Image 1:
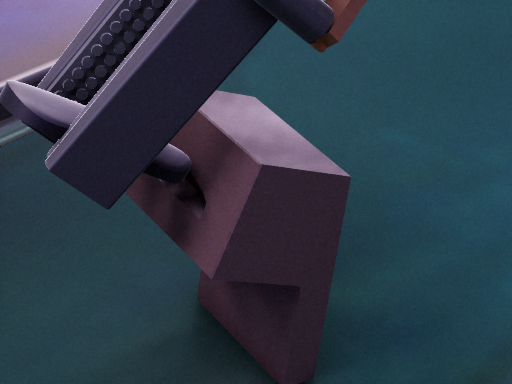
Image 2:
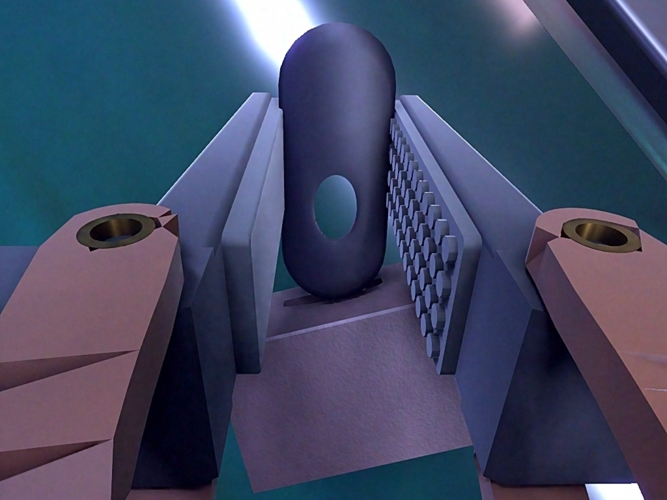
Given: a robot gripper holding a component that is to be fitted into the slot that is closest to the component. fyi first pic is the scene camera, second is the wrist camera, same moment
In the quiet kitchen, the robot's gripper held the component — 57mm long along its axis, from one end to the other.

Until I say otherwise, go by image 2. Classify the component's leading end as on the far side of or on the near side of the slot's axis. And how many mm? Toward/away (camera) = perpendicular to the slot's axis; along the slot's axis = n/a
Near side, 5.3 mm

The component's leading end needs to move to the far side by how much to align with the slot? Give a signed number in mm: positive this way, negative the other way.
+5.3

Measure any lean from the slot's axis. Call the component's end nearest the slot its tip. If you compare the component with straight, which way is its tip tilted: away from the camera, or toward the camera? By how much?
Away from the camera, 9 degrees

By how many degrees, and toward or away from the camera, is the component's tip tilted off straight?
9 degrees, away from the camera.

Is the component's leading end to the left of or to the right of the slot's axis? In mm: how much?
0.0 mm

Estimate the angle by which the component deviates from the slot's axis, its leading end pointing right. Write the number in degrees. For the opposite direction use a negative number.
-14

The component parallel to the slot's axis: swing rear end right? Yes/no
No
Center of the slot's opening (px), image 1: [182, 183]
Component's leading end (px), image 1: [185, 166]
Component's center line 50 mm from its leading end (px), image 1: [27, 101]
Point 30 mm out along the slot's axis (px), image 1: [94, 173]
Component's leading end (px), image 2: [333, 295]
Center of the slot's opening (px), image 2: [332, 294]
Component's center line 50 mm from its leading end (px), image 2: [337, 62]
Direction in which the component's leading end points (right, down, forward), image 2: [-0.02, 0.95, 0.32]
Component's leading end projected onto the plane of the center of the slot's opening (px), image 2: [334, 300]
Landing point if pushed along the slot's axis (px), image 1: [188, 166]
